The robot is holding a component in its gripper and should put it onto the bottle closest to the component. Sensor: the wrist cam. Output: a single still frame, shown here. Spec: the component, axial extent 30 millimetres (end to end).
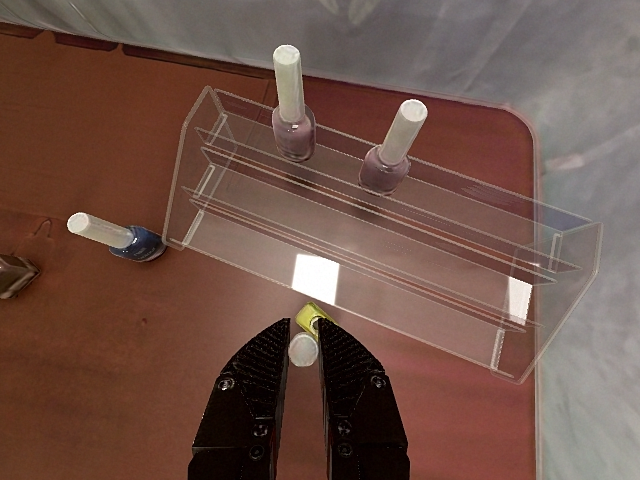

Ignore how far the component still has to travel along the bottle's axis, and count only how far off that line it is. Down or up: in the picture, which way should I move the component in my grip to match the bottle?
up
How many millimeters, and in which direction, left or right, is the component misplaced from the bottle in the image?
9.2 mm, left
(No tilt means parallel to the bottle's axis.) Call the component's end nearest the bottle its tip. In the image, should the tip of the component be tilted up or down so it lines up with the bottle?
up
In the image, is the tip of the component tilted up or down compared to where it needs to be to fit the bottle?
down
